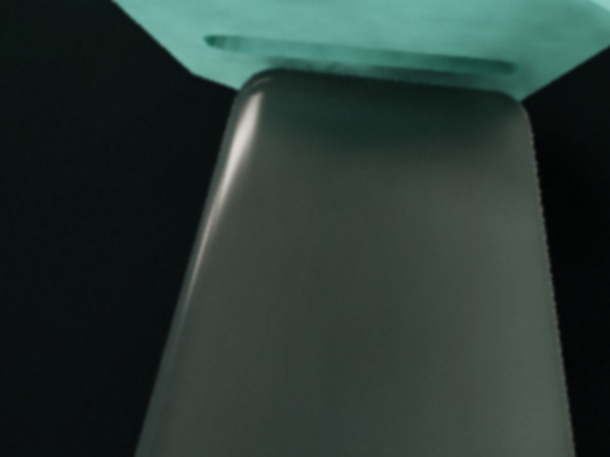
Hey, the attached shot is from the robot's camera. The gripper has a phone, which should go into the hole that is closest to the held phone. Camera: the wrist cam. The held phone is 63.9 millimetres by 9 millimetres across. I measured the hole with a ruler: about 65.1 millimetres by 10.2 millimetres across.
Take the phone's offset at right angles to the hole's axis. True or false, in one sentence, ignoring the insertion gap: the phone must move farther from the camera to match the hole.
False, it must not move farther from the camera.
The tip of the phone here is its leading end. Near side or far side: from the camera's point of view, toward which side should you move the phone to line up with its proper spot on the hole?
Near side
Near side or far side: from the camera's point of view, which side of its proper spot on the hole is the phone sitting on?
Far side
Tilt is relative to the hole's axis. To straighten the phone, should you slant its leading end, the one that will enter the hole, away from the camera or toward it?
toward
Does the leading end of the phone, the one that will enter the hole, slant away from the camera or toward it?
away
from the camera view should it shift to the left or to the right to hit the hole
to the left
